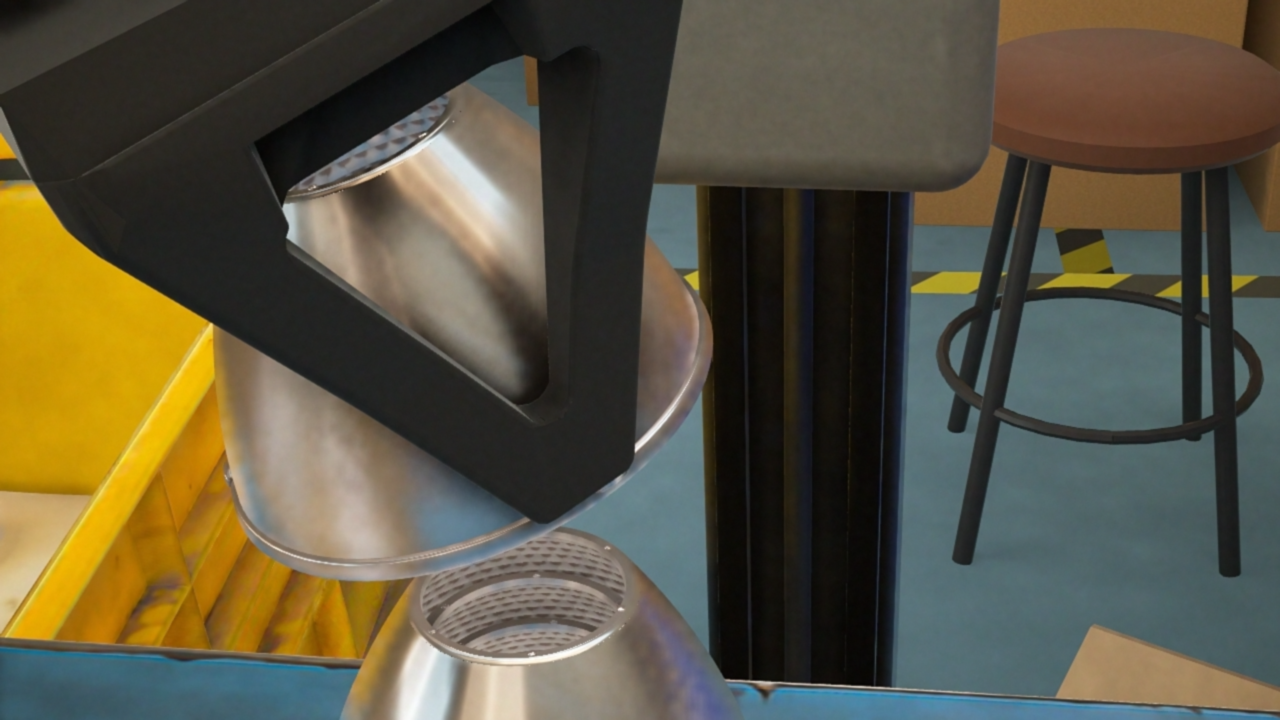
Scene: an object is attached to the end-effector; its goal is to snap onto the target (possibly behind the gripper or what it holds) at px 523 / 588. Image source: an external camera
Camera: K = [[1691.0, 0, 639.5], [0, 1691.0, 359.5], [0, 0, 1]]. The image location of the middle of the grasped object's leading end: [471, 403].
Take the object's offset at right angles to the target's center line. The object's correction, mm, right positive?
4.6 mm

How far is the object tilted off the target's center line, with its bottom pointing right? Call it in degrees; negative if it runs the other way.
16

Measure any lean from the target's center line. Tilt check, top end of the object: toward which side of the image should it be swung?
Right

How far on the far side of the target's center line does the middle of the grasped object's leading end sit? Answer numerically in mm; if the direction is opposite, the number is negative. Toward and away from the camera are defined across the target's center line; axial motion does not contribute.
16.6

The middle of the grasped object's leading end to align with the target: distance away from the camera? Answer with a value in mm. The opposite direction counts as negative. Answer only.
-16.6

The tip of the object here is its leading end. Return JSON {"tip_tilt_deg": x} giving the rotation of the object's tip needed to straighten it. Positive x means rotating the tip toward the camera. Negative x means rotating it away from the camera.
{"tip_tilt_deg": 4}
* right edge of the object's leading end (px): [710, 320]
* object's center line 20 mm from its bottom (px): [418, 288]
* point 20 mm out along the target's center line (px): [511, 465]
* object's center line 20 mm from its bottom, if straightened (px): [458, 275]
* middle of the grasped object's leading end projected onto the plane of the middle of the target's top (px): [484, 526]
